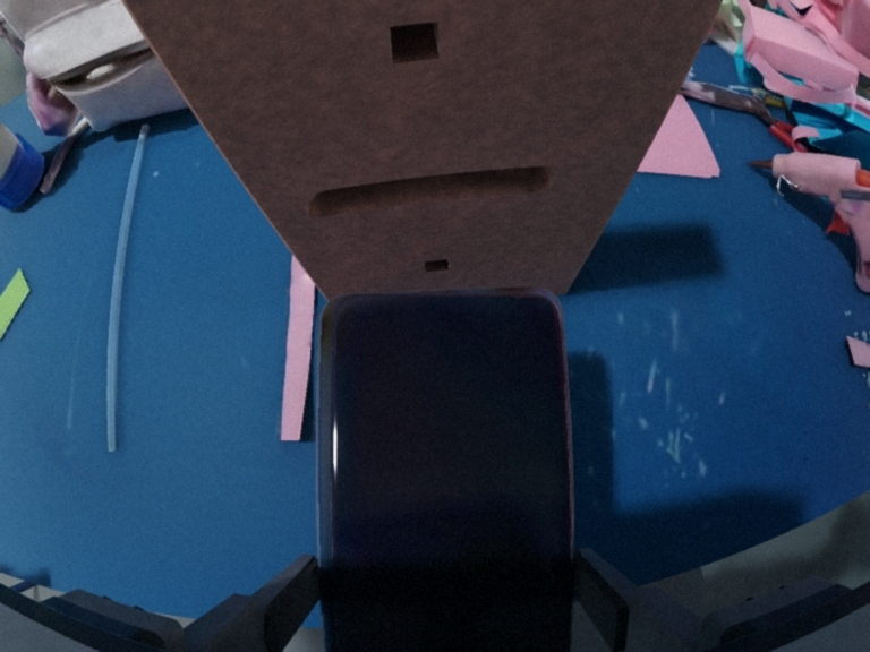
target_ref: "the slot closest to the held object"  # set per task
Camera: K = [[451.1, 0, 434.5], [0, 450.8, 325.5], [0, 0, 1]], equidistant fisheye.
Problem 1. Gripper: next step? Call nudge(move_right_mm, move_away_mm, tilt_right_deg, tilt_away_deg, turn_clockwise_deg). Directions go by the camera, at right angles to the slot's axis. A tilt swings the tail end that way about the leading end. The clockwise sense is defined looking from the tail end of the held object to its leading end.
nudge(0.4, -13.0, 5, -1, -1)
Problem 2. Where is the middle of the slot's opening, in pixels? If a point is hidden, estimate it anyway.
(429, 189)
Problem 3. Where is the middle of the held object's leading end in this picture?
(440, 289)
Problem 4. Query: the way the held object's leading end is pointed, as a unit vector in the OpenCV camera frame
[-0.02, -0.96, 0.29]
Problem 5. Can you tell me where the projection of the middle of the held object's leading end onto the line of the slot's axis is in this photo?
(439, 273)
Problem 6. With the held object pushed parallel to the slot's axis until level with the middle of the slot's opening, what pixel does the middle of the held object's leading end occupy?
(430, 210)
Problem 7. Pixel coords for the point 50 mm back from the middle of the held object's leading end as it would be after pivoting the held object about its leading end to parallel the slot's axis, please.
(458, 444)
